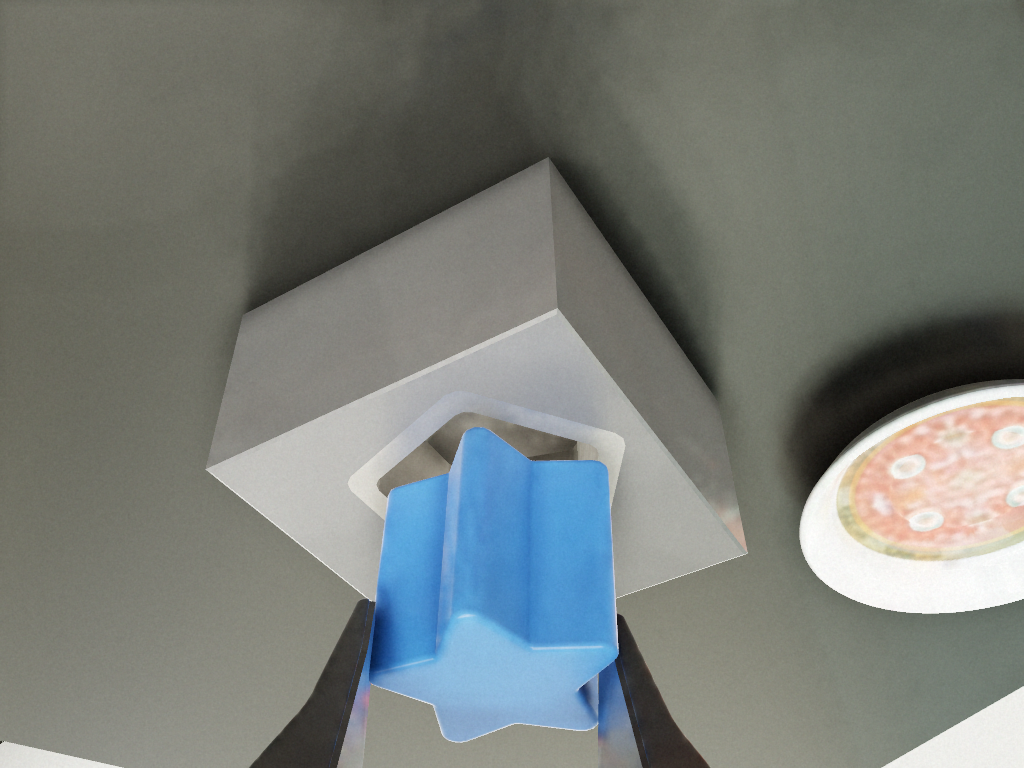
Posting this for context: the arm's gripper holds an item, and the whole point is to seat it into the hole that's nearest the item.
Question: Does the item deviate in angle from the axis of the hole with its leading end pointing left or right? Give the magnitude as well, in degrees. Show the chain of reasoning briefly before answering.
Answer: Leading end at (504, 500)
30 mm back along its center line: (500, 635)
If it were straight, that would be at (505, 635)
The difference has a component of 5.0 px left
At about 5.73 px/mm, that's 5.0 / 5.73 = 0.9 mm
Its tail end leans asin(0.9 / 30) = 2° that way, so its leading end points right
So: Right, 2°
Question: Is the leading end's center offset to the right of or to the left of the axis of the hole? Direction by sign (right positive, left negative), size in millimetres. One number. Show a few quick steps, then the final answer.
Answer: Leading end at (504, 500), hole at (493, 489)
Gap along the axis ≈ 2.7 mm
Pushed straight in, it lands at (504, 489)
Its miss has a component of 10.3 px right
Scale that way ≈ 5.12 px/mm
Offset = 10.3 / 5.12 = 2.0 mm
So: +2.0
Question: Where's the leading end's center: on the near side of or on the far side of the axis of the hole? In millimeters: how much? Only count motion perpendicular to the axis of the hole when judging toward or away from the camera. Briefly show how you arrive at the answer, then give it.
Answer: Leading end at (504, 500), hole at (493, 489)
Gap along the axis ≈ 2.7 mm
Pushed straight in, it lands at (504, 489)
Its miss has a component of 0.0 px to the far side
Scale that way ≈ 3.26 px/mm
Offset = 0.0 / 3.26 = 0.0 mm
So: 0.0 mm
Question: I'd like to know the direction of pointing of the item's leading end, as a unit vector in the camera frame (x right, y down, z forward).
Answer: [0.02, -0.71, 0.70]
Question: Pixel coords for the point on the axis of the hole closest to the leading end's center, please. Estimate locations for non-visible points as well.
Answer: (493, 500)
